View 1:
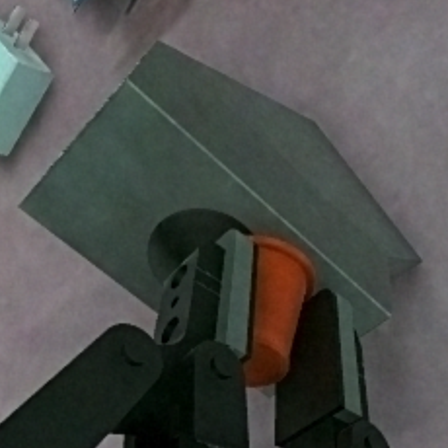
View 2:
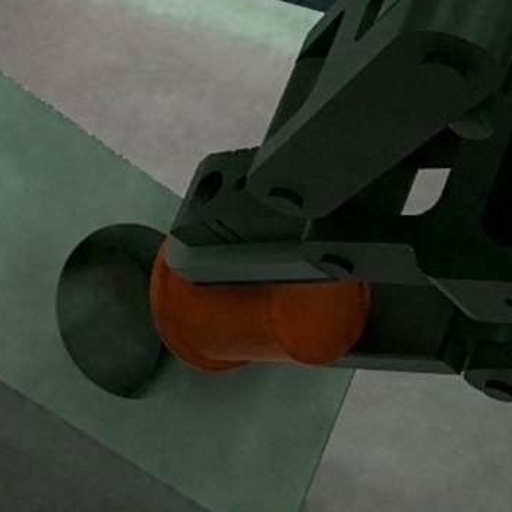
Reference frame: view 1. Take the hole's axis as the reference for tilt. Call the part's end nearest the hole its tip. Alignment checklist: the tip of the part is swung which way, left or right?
left
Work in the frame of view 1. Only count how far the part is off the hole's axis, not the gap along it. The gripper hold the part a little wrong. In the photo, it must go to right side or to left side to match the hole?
Left side
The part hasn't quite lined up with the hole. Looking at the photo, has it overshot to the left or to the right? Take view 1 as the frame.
It has overshot to the right.
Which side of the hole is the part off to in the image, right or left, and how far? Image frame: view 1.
Right, 14.8 mm
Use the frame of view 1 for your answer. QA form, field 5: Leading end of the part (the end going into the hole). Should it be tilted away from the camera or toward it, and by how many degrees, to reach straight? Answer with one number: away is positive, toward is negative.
13.3°
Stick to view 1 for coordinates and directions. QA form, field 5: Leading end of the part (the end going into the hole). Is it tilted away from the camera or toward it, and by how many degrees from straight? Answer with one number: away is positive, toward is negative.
-13.3°
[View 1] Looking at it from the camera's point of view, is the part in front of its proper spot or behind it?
front
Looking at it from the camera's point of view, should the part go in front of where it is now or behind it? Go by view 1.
behind
